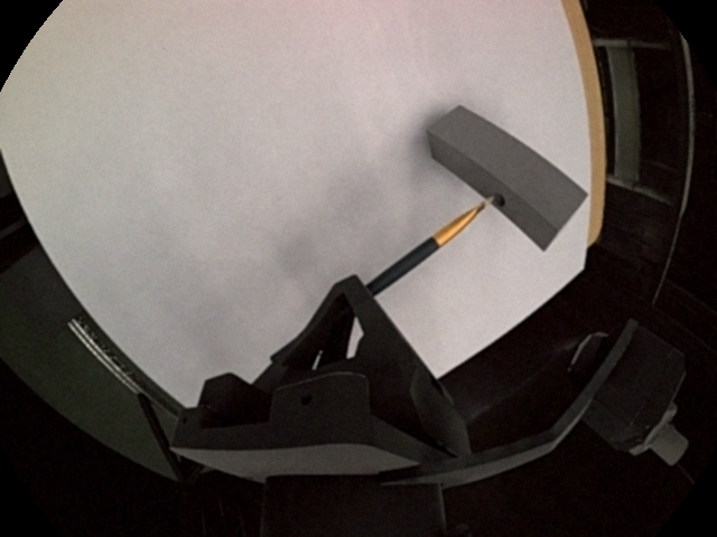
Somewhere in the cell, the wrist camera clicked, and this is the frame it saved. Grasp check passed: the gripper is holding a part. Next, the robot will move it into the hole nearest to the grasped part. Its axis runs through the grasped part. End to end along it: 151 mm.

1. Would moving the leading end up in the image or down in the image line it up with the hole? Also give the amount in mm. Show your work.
Leading end at (493, 197), hole at (499, 199)
Gap along the axis ≈ 1.7 mm
Pushed straight in, it lands at (495, 195)
Its miss has a component of 5.6 px up in the image
Scale that way ≈ 1.84 px/mm
Offset = 5.6 / 1.84 = 3.0 mm
Answer: Down, 3.0 mm
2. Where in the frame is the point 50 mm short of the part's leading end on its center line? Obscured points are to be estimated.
(423, 251)
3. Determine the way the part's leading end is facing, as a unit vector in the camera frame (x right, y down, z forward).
[0.80, -0.59, -0.06]
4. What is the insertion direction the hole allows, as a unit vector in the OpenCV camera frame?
[0.76, -0.65, -0.05]
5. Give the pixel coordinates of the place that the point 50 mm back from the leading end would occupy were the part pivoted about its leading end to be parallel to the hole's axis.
(428, 256)
